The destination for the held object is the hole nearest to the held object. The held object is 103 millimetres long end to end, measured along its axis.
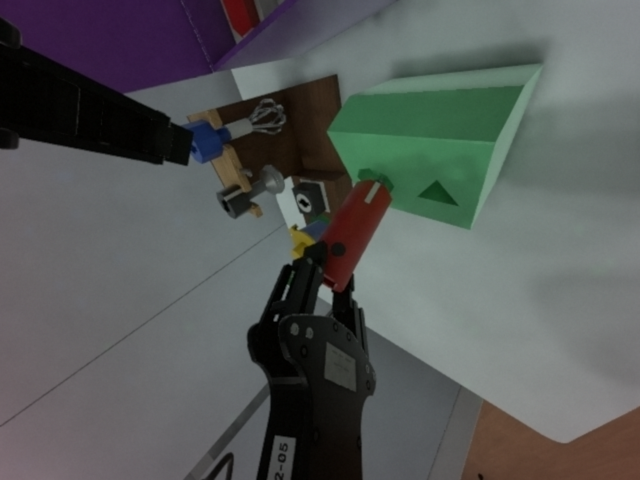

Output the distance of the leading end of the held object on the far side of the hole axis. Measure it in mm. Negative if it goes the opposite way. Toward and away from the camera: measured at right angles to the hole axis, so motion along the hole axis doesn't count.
-5.6

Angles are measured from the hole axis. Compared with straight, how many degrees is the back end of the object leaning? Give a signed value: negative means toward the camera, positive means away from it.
-14°

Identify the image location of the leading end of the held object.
(379, 183)

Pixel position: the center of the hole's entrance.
(374, 181)

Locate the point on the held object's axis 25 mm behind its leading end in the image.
(367, 202)

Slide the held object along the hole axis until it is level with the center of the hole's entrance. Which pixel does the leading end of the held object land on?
(380, 181)

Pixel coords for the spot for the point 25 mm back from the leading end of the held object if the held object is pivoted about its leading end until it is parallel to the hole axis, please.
(366, 205)
